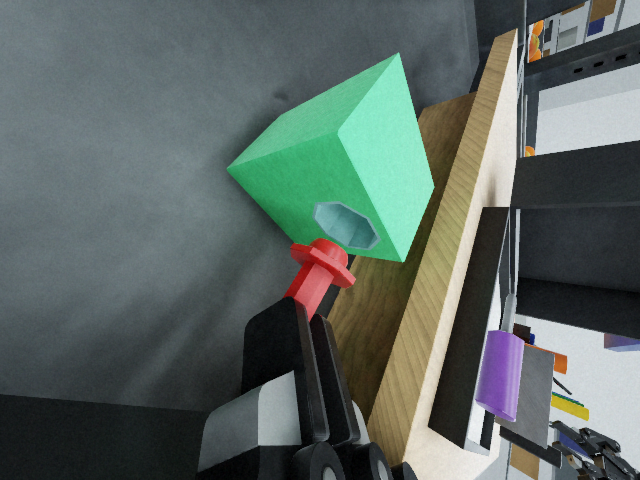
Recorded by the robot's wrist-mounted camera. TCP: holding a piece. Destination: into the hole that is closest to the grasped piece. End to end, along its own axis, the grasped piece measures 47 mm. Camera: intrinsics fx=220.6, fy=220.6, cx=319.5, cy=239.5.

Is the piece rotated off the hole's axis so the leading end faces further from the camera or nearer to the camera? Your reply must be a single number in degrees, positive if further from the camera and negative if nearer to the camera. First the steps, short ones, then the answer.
If it were straight, the piece would be seen about 67° from end-on
It's seen about 71° from end-on
Its back end leans 71 - 67 = 4° further from the camera, so its leading end points nearer to the camera
Final answer: -4
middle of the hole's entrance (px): (344, 227)
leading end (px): (331, 248)
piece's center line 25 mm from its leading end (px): (300, 301)
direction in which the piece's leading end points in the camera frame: [0.49, -0.80, 0.34]
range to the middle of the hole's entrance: 10.3 cm
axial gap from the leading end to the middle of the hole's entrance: 13.5 mm
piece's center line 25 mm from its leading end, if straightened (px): (301, 300)
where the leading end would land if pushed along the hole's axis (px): (345, 224)
